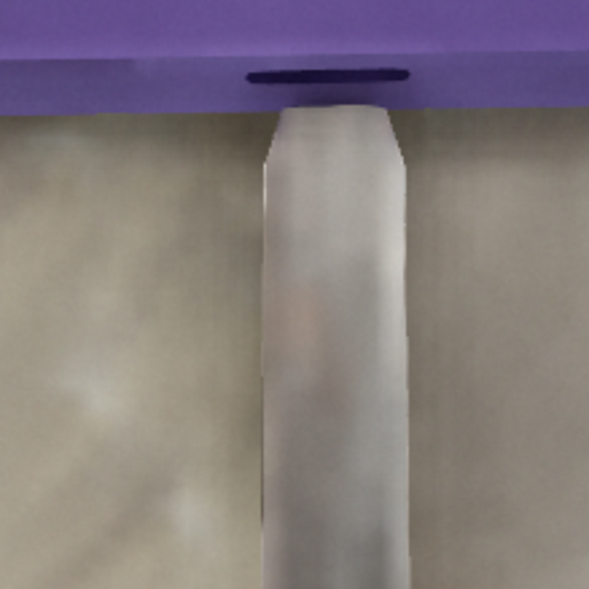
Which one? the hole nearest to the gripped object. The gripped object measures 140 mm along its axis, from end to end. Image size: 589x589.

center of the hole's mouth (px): (327, 76)
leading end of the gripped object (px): (334, 106)
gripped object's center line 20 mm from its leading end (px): (334, 375)
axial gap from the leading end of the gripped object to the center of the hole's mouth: 0.6 mm
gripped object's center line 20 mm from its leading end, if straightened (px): (335, 371)
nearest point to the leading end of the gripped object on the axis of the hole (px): (327, 84)
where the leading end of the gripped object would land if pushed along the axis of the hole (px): (334, 98)
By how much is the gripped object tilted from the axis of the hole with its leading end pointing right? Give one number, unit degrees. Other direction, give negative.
0
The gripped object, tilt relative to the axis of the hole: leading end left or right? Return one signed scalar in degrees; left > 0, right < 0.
0
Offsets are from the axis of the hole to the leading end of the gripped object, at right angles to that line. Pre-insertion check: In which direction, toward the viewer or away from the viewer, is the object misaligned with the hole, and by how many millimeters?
Away from the viewer, 3.7 mm
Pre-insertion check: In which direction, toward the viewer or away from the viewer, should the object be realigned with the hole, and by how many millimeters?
Toward the viewer, 3.7 mm
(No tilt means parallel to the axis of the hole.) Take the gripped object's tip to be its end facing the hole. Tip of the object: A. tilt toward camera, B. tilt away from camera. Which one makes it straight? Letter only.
B
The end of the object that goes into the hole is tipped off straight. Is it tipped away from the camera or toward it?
toward
